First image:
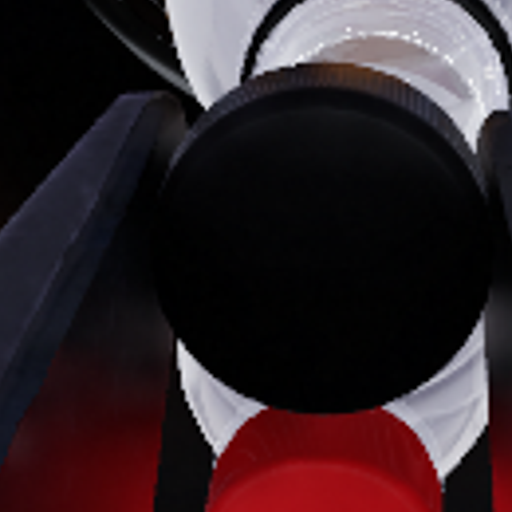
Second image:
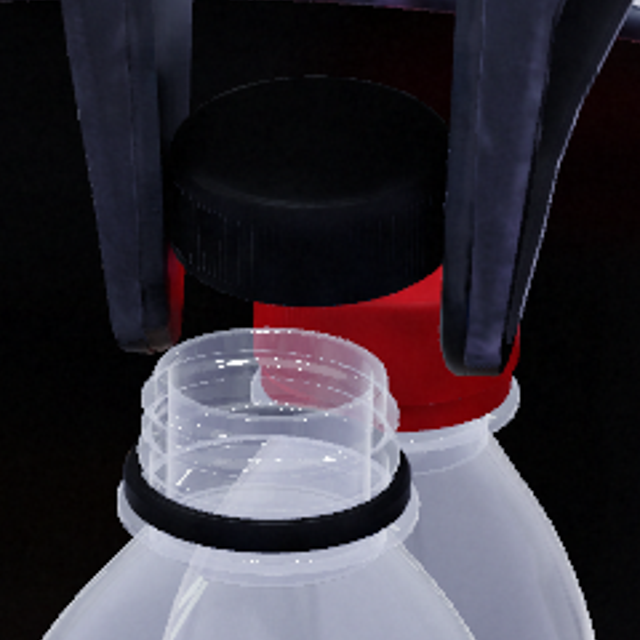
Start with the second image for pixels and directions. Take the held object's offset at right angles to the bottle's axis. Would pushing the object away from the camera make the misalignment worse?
Yes
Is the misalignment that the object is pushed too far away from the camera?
Yes
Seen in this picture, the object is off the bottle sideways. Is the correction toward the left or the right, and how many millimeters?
Toward the left, 4.3 mm
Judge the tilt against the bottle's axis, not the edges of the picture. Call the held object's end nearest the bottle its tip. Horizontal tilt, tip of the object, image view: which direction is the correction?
Left
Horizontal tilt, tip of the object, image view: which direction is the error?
Right
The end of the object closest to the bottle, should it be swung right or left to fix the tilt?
It should be swung left.
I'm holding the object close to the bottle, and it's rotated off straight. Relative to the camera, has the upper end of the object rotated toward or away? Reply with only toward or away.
toward
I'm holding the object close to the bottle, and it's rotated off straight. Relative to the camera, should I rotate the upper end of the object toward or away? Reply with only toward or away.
away
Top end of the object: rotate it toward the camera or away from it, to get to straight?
Away
